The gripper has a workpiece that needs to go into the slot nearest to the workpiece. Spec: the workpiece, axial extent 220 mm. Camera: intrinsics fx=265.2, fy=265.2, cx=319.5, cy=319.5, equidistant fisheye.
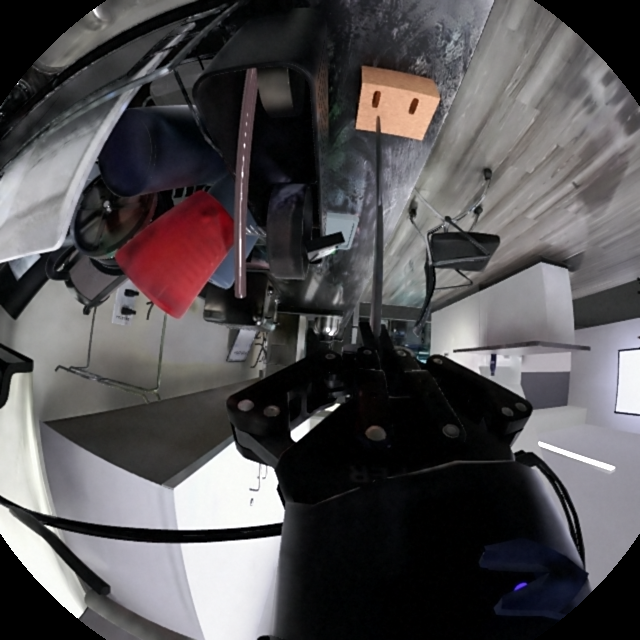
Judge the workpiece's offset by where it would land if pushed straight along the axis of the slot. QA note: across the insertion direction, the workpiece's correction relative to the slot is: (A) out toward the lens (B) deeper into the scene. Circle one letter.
A
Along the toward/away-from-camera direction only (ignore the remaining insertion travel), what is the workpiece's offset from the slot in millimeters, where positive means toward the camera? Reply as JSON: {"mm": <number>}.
{"mm": -2.0}
